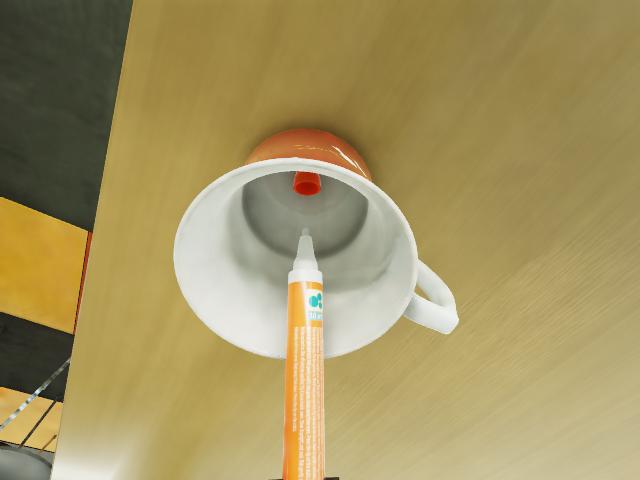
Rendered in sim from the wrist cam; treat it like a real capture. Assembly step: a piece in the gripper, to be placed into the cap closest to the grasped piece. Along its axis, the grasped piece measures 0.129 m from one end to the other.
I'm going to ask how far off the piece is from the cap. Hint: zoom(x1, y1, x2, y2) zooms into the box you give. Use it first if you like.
zoom(250, 160, 400, 310)
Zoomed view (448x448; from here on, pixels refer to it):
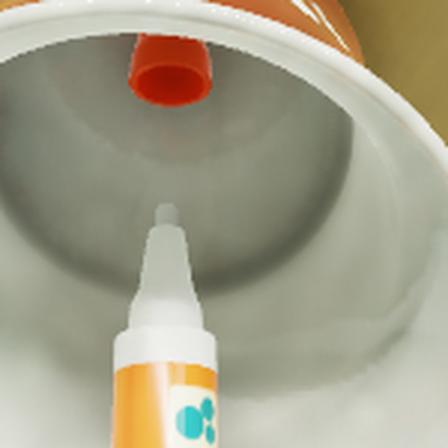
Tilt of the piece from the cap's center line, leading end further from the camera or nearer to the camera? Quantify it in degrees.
Further, 2 deg
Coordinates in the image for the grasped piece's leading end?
x=166, y=205
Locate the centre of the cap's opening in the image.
x=170, y=84
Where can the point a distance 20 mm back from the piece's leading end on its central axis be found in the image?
x=165, y=313
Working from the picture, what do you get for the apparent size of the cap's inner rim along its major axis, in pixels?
69 px
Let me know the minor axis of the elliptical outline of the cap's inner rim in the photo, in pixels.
37 px
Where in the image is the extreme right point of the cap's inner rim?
x=205, y=85
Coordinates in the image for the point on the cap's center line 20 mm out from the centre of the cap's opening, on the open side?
x=168, y=182
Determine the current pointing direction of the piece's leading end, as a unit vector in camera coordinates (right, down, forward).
[-0.01, -0.92, 0.40]
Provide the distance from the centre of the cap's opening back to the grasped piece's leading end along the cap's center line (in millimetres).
23.5 mm
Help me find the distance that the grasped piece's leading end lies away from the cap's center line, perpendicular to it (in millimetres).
2.4 mm
